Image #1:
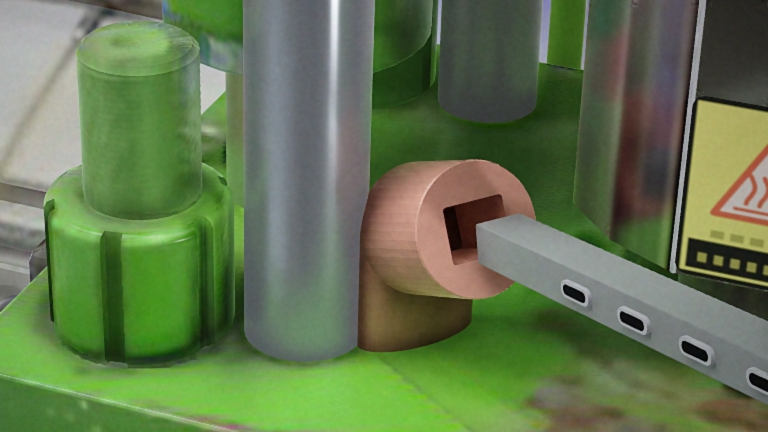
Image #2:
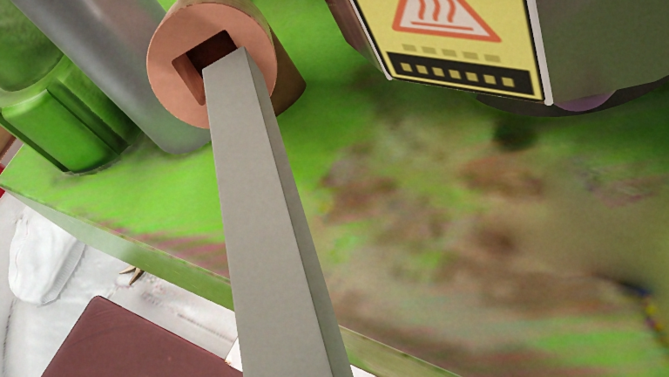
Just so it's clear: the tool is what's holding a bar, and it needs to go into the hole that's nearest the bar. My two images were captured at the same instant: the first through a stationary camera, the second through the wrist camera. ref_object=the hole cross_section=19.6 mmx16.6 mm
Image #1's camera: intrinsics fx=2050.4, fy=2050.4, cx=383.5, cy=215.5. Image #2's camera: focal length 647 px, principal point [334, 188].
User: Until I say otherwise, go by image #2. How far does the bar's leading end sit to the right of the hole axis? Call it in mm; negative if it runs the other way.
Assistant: +6.0
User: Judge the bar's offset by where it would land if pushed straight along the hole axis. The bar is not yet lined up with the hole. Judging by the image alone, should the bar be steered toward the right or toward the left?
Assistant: Toward the left
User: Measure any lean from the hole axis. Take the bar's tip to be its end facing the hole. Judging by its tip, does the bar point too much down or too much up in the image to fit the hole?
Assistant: up
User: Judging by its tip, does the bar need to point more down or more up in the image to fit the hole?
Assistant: down
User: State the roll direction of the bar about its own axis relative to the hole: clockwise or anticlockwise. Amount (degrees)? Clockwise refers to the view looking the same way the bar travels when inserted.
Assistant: 0°
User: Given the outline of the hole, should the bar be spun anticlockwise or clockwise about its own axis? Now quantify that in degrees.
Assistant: 0°
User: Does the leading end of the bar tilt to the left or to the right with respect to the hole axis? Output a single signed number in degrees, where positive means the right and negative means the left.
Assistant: -5
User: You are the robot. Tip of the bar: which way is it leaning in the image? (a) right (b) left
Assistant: b
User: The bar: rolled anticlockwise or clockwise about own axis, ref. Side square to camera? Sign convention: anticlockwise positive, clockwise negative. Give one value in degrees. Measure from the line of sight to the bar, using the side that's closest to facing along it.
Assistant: +20
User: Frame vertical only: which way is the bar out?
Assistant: Toward the bottom
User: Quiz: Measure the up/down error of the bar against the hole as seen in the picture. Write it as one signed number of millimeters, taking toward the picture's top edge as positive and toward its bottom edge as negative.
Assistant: -0.8 mm
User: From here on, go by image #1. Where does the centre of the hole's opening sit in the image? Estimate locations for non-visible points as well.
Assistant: [477, 229]
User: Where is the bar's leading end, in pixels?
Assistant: [498, 238]
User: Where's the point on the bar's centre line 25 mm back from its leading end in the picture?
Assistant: [546, 260]
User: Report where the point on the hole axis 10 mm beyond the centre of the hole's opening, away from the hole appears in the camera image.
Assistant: [495, 229]
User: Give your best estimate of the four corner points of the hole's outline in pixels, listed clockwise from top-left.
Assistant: [442, 208], [501, 193], [512, 250], [453, 266]
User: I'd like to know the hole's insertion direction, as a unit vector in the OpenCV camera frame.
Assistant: [-0.46, -0.01, 0.89]
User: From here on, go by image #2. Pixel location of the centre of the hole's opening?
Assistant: [212, 68]
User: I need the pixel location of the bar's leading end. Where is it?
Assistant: [232, 72]
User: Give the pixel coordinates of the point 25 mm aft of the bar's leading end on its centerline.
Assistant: [241, 112]
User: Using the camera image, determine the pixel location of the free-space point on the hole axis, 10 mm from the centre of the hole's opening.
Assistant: [211, 76]
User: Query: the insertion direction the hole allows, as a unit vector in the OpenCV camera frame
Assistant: [-0.13, -0.41, 0.90]
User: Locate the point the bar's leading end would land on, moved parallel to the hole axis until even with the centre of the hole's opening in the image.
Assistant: [232, 70]
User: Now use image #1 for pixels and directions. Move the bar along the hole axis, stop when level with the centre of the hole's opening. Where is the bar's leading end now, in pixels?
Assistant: [494, 237]
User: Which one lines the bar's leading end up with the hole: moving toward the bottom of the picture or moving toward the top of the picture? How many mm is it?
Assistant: 2.2 mm up
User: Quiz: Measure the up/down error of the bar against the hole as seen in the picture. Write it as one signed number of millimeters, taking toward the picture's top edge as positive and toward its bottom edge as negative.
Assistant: -2.2 mm
